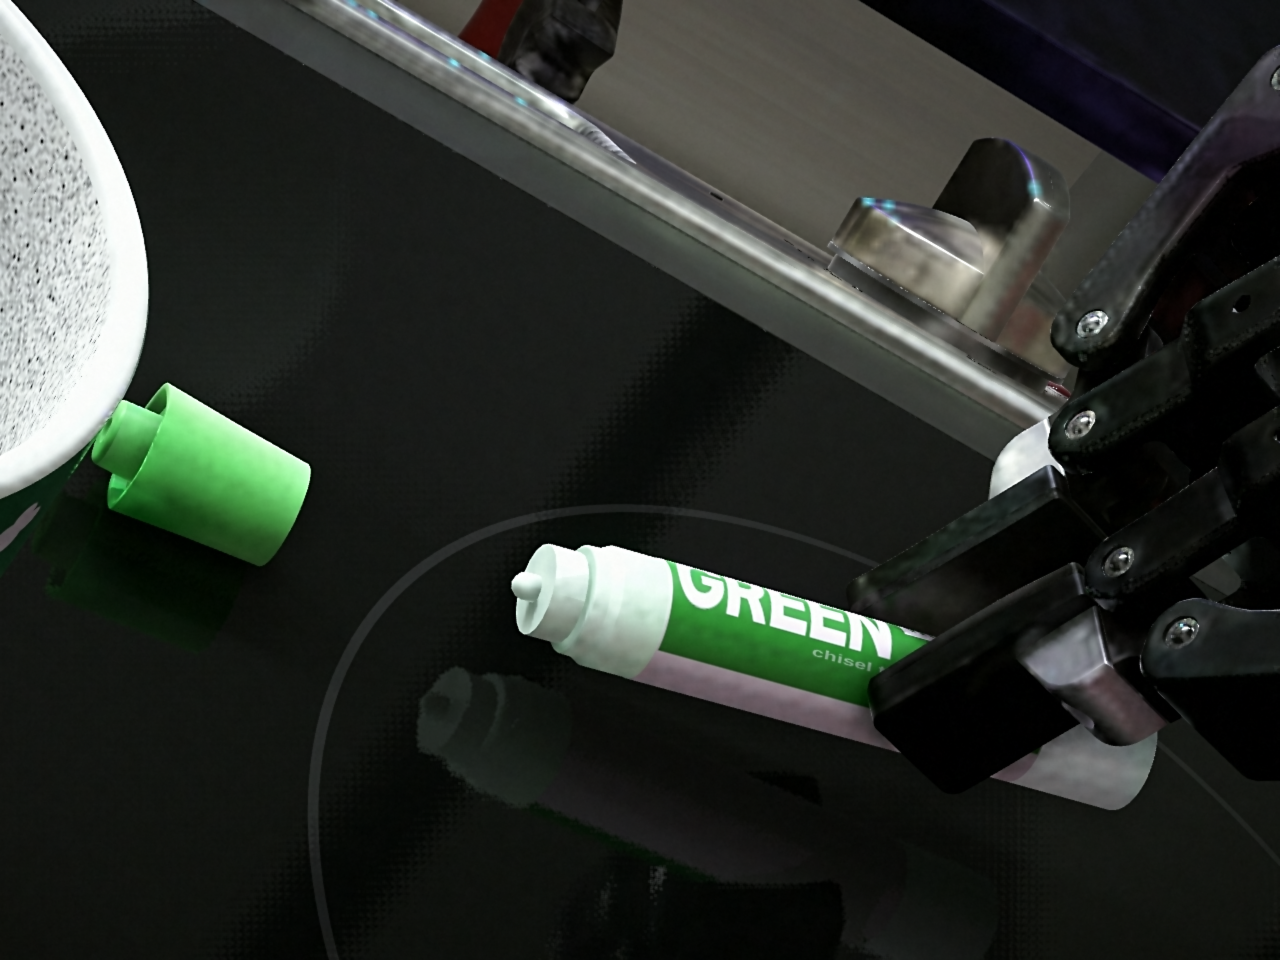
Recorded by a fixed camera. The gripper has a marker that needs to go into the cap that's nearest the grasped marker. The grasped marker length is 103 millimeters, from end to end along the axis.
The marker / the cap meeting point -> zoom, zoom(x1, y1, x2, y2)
zoom(80, 200, 830, 950)
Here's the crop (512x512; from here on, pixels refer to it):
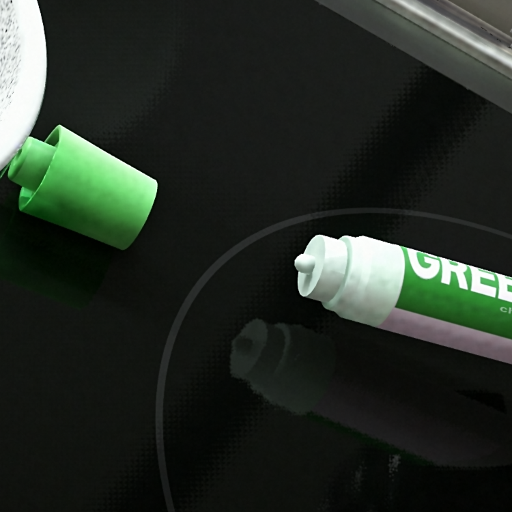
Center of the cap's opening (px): (138, 215)
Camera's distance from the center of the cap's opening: 57.3 cm
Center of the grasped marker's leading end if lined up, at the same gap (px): (285, 285)
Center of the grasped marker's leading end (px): (295, 261)
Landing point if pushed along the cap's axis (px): (149, 190)
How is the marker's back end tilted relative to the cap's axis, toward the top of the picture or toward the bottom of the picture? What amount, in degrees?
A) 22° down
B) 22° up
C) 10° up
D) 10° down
C
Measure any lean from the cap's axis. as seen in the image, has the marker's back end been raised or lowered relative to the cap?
it's been raised.
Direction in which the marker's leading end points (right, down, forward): [-0.89, -0.26, -0.37]
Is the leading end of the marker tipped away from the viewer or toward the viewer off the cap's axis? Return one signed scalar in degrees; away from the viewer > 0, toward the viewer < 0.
-4
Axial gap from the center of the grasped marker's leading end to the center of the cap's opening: 35 mm
